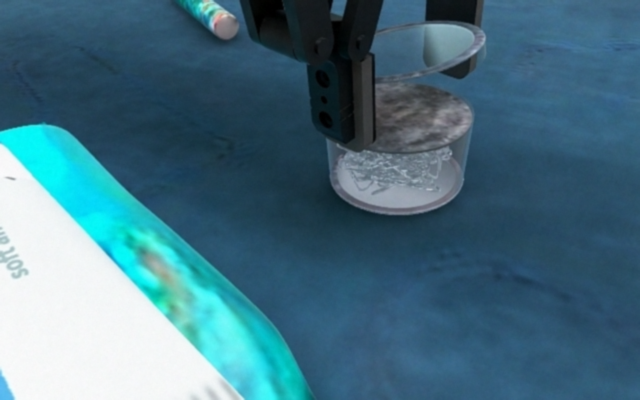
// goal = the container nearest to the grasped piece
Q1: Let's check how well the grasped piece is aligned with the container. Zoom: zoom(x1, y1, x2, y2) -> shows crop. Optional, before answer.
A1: zoom(280, 0, 560, 280)
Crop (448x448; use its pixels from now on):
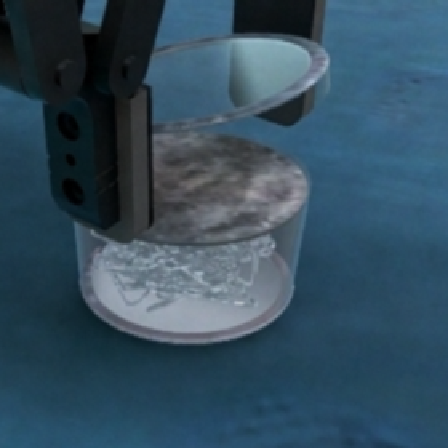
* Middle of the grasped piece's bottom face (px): (198, 102)
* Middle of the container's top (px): (188, 182)
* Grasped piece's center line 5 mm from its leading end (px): (195, 81)
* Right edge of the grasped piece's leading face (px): (329, 80)
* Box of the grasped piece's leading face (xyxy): [74, 56, 329, 156]
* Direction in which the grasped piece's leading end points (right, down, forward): [0.22, 0.84, 0.50]
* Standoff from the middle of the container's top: 19 mm
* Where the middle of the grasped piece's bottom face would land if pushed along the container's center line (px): (195, 175)
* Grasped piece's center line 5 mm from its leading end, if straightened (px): (199, 81)
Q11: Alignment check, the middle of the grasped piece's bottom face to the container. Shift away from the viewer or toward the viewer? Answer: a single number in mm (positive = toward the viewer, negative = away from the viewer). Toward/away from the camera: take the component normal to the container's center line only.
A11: 4
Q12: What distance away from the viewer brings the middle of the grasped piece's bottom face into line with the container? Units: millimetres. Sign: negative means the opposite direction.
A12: -4
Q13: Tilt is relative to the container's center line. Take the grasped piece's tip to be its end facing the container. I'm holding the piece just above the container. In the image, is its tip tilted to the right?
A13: Yes
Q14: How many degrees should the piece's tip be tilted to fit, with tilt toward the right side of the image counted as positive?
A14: -11°
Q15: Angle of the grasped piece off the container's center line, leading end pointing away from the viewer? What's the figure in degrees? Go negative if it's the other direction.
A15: -4
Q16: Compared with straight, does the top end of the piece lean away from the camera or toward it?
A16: away
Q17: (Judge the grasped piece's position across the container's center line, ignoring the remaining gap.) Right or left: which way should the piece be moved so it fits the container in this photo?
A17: left
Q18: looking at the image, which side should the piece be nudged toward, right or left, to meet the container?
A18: left
